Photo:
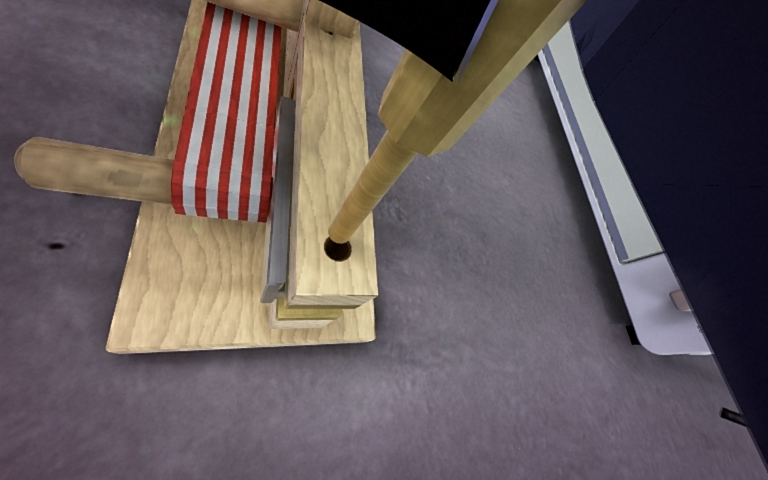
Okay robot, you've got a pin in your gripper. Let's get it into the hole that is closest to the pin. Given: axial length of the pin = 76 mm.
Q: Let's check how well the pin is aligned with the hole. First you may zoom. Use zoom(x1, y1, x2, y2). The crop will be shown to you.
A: zoom(290, 180, 400, 290)
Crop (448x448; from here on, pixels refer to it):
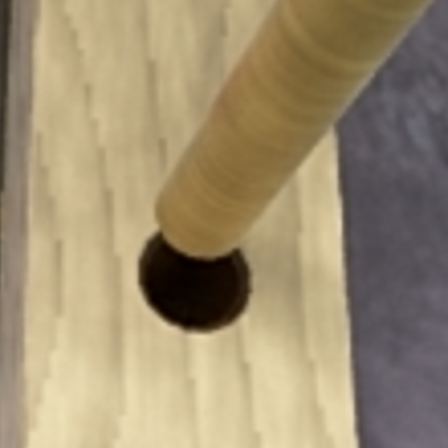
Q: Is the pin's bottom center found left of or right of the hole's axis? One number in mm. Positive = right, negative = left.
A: -1
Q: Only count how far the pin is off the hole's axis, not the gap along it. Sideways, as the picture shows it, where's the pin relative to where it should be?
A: Too far left
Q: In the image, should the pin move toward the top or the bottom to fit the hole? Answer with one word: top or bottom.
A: bottom
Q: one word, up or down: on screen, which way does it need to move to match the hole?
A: down
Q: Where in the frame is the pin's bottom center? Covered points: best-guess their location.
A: (195, 222)
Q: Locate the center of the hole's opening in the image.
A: (196, 275)
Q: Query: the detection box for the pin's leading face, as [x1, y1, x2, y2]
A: [149, 180, 240, 266]
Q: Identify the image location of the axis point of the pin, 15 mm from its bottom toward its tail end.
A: (269, 117)
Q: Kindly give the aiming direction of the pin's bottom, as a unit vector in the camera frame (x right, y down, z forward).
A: [-0.39, 0.37, 0.84]
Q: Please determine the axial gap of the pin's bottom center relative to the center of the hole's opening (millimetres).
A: 4 mm
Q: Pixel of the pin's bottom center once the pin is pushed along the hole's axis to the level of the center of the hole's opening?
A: (180, 243)
